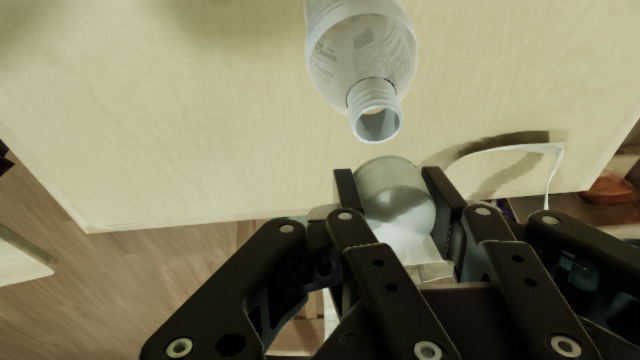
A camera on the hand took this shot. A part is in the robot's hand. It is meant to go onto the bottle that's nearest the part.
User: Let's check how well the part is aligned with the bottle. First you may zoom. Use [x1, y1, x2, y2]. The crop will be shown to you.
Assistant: [270, 60, 460, 250]
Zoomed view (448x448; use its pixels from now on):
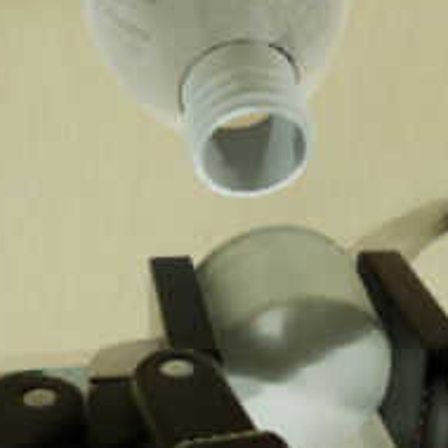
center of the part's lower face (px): [271, 302]
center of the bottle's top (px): [253, 153]
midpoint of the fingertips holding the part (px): [269, 302]
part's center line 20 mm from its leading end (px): [294, 368]
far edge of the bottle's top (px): [262, 195]
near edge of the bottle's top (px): [243, 107]
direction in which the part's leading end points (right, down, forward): [-0.05, -0.52, 0.85]
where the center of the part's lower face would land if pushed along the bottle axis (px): [239, 156]
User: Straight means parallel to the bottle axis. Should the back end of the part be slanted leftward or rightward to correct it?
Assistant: It should be slanted leftward.
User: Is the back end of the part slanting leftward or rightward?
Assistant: It slants rightward.
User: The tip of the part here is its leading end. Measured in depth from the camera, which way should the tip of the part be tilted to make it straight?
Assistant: Toward the camera
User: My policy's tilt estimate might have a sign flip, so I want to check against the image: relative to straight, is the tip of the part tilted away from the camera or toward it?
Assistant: The tip is tilted away from the camera.
